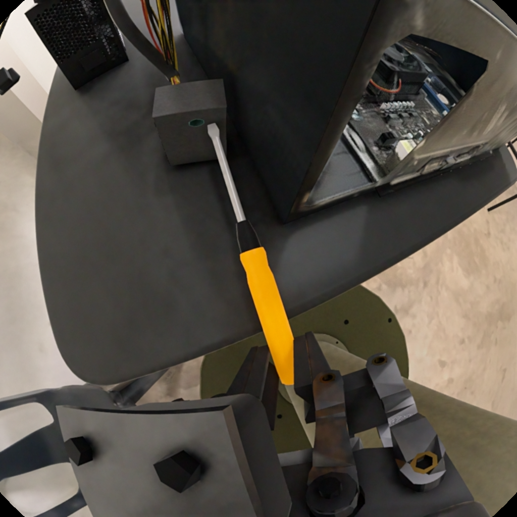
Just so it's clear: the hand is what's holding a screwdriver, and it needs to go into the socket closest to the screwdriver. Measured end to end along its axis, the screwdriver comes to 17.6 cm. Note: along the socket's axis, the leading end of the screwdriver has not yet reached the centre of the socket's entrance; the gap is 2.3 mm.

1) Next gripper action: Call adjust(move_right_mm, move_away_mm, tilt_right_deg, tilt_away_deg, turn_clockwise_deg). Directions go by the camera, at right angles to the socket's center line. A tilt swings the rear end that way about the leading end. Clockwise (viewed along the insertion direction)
adjust(-10.1, -0.8, -9, -6, 0)

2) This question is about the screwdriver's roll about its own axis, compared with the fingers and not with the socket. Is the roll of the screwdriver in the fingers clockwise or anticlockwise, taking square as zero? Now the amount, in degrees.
Can't tell exactly from this view: probably between 28 degrees clockwise and 5 degrees anticlockwise. A closer look or another angle would help.

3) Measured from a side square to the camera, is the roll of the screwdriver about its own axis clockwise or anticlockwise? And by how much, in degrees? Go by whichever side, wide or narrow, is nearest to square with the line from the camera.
Unclear from this view: probably between 30 degrees clockwise and 3 degrees anticlockwise. A closer look or another angle would help.
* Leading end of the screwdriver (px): [211, 124]
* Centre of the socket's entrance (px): [196, 122]
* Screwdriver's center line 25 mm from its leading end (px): [220, 153]
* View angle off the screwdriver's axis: 54 degrees
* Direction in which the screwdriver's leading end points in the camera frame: [-0.31, -0.95, 0.04]
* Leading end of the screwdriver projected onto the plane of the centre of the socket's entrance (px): [211, 122]
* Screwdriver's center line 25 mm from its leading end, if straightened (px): [214, 152]
